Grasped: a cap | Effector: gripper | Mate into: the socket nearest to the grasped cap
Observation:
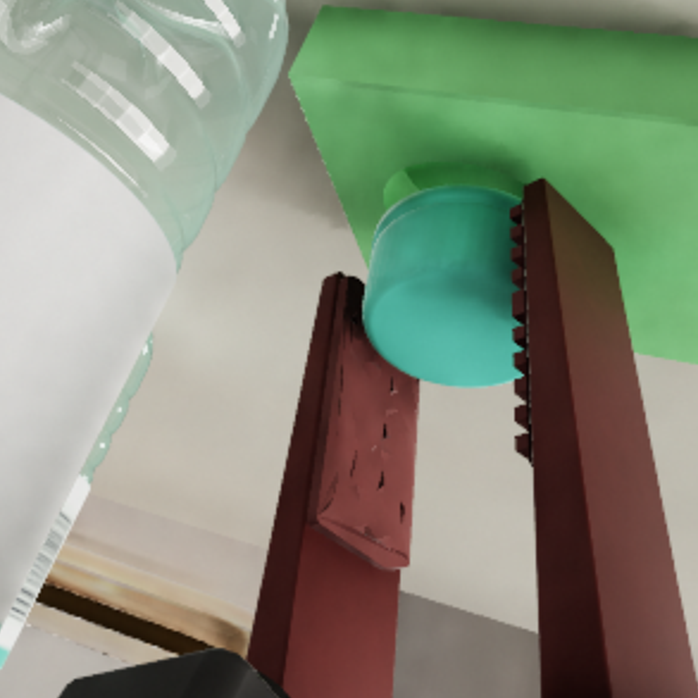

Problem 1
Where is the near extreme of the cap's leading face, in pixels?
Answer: (483, 186)
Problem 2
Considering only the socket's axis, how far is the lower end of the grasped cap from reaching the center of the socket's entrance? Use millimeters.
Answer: 7 mm
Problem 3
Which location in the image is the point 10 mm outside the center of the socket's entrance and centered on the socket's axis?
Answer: (460, 268)
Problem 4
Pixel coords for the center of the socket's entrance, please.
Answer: (474, 220)
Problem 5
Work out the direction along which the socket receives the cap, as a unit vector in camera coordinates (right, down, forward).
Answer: [0.27, -0.78, 0.57]
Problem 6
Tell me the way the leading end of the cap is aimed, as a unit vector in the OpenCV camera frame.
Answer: [0.10, -0.64, 0.76]
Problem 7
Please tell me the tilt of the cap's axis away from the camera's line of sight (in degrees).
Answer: 47
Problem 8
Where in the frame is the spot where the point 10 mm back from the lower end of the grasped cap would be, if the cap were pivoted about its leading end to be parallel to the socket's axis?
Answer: (451, 304)
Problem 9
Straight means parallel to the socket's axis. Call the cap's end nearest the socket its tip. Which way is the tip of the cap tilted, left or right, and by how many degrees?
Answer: Left, 8 degrees
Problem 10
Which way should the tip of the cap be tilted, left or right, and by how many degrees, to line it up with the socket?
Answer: Right, 8 degrees
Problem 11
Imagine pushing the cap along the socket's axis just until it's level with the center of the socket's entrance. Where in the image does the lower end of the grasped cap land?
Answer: (476, 222)
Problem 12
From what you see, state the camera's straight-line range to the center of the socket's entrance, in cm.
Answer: 16.4 cm
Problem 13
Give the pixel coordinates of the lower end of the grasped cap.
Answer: (466, 254)
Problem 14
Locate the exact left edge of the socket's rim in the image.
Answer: (383, 193)
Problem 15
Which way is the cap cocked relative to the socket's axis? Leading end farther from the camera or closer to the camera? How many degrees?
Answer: 15° farther
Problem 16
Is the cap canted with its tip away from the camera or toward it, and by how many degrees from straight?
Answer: Tip away from the camera, 15°
